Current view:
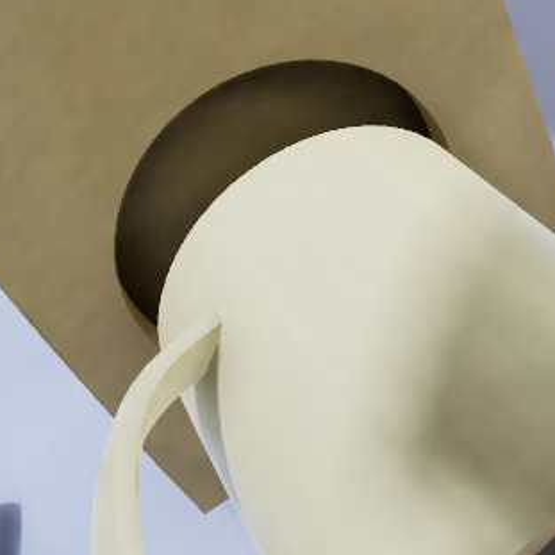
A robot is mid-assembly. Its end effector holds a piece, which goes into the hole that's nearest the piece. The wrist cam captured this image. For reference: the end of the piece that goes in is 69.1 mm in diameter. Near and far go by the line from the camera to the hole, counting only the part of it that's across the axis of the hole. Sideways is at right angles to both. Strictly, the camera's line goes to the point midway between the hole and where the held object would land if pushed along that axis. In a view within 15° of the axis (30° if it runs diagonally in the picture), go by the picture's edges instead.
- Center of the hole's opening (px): [293, 233]
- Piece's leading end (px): [323, 282]
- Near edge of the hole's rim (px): [204, 93]
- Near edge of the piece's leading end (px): [251, 166]
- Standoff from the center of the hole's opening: 10 mm
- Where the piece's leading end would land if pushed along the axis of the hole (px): [306, 257]
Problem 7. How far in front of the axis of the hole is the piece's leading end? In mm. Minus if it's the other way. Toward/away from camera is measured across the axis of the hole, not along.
-6
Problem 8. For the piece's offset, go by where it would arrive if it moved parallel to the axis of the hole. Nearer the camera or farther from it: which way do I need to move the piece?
Nearer the camera.
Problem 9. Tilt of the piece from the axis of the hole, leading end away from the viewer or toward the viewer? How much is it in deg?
Toward, 12°
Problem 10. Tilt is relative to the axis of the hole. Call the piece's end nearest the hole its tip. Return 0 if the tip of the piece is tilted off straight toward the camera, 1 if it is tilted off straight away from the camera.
0
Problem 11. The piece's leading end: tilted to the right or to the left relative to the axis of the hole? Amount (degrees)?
Left, 4°
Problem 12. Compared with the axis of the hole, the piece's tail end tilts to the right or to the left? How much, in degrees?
Right, 4°
